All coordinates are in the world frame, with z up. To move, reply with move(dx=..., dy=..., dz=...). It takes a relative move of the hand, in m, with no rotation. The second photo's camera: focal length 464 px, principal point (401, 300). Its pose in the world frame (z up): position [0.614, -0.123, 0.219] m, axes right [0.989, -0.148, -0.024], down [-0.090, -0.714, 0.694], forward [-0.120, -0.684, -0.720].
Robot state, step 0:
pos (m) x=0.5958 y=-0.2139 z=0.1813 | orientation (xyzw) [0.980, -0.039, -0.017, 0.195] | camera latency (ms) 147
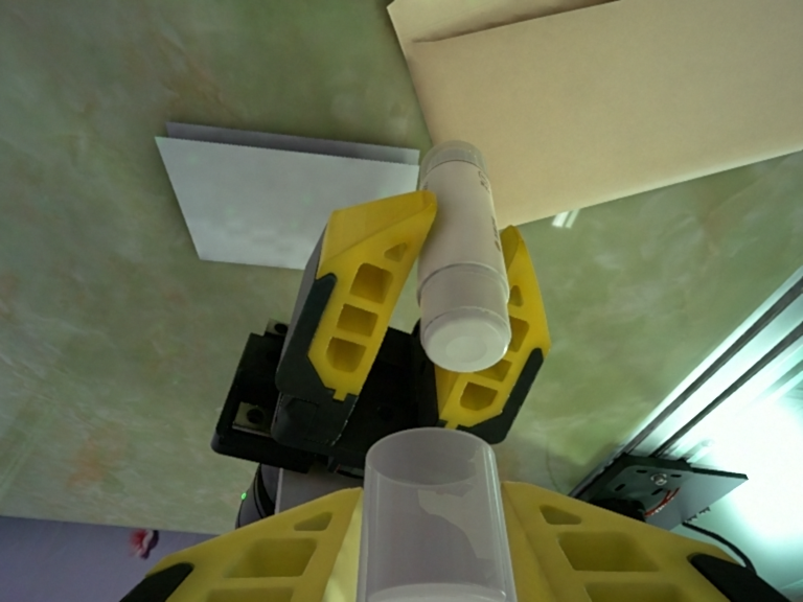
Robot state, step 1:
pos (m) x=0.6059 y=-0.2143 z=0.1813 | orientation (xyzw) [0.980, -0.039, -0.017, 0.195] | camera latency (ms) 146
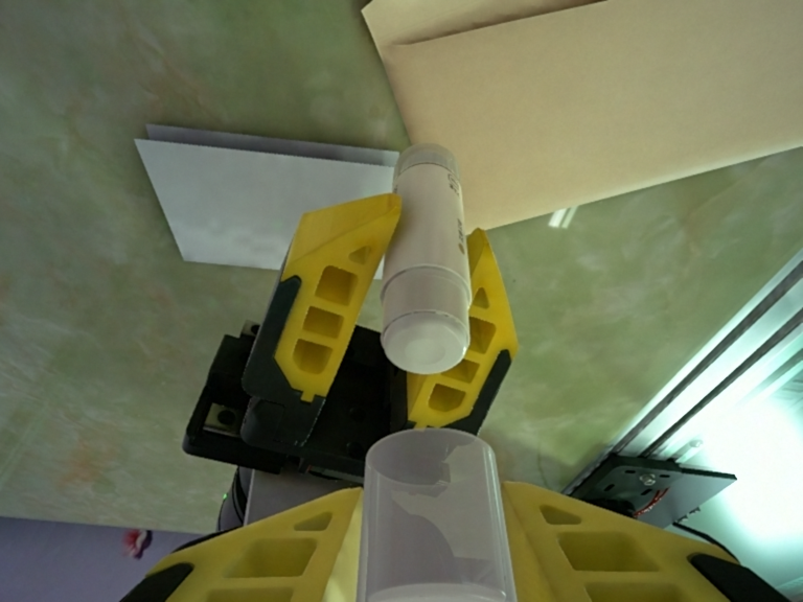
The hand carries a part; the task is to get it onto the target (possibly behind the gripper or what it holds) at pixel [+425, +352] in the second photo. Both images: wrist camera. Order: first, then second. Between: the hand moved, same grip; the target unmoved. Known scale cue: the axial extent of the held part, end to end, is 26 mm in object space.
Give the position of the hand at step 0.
x=0.5958 y=-0.2139 z=0.1813
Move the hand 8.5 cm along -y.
move(dx=0.0000, dy=-0.0850, dz=0.0000)
